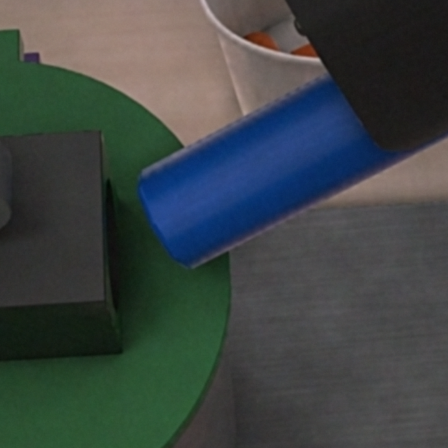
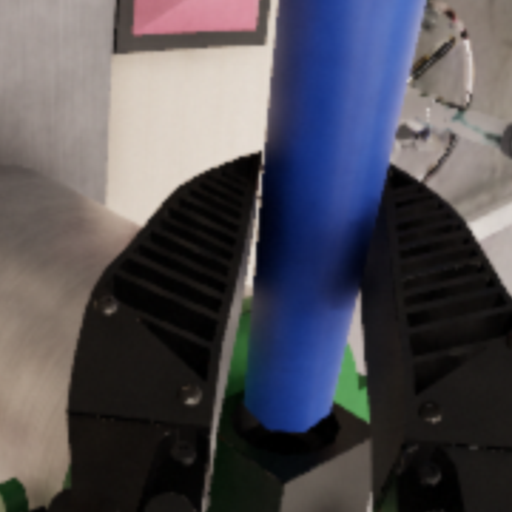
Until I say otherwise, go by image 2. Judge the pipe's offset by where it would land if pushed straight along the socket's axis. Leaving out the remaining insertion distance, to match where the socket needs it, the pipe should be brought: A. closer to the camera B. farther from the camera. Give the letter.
B
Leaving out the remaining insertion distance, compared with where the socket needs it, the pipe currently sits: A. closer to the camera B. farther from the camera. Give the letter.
A
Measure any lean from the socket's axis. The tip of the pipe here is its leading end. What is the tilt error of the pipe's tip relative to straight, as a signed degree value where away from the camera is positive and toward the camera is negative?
+25°
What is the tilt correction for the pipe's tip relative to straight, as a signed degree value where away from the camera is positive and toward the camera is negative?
-25°
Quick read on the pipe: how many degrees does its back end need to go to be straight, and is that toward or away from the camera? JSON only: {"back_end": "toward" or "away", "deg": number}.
{"back_end": "away", "deg": 25}
